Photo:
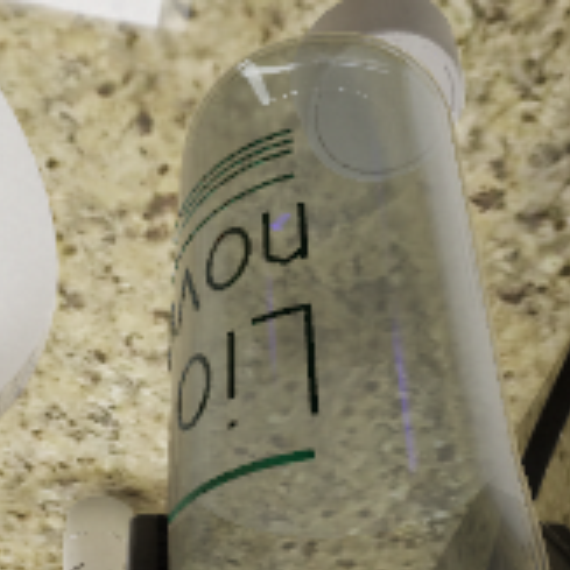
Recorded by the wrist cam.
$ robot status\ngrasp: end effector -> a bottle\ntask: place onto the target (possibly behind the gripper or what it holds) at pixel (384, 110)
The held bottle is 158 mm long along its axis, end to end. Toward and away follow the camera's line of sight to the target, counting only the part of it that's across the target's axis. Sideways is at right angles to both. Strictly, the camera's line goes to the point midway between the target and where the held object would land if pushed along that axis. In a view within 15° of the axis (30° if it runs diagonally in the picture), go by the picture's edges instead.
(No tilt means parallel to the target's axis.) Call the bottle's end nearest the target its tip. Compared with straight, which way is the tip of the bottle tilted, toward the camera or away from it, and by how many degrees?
Toward the camera, 15°
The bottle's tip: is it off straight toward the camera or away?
Toward, by 15°.
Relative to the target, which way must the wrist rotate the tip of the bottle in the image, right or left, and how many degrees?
Left, 5 degrees
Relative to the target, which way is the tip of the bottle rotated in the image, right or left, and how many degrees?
Right, 5 degrees
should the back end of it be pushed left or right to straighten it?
right
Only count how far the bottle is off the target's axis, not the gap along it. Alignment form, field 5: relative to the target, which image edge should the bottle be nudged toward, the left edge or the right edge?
Right edge
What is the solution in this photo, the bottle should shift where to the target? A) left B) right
B
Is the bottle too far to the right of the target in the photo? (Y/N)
N
